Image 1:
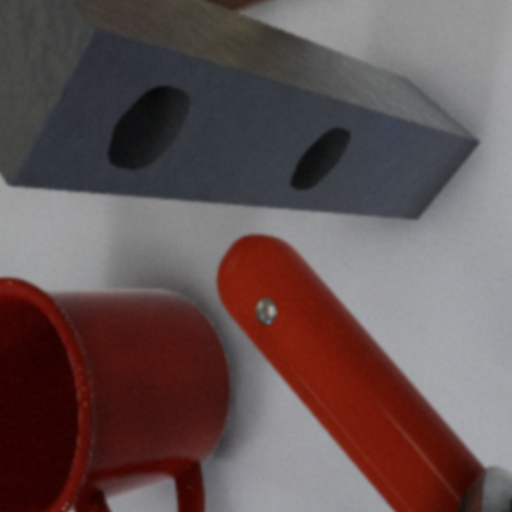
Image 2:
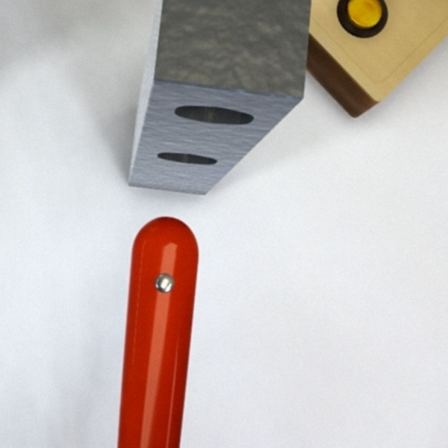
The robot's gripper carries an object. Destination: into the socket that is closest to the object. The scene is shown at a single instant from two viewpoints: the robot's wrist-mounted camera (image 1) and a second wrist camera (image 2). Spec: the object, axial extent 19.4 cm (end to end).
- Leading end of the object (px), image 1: (233,248)
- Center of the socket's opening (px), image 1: (149,129)
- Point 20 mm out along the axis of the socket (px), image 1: (203,193)
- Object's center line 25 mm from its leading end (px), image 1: (311,338)
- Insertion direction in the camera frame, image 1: [-0.59, -0.66, 0.46]
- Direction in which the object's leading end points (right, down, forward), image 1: [-0.60, -0.65, 0.47]
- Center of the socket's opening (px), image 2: (214,115)
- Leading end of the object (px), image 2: (168,216)
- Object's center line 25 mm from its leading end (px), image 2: (159,313)
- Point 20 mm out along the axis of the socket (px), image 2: (206,192)
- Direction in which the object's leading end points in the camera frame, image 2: [0.08, -0.98, 0.17]
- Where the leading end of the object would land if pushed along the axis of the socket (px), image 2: (178,120)
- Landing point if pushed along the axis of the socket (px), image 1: (164,165)

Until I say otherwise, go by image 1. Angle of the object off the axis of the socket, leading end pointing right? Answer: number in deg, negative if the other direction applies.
-1

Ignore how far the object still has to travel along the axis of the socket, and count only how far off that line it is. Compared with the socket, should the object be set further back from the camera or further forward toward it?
Further forward

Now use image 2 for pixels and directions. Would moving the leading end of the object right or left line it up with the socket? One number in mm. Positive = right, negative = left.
9.1

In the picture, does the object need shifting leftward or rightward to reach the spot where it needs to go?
It needs shifting rightward.

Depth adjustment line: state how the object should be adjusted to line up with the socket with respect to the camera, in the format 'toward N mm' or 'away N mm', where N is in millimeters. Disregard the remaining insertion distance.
toward 8.9 mm
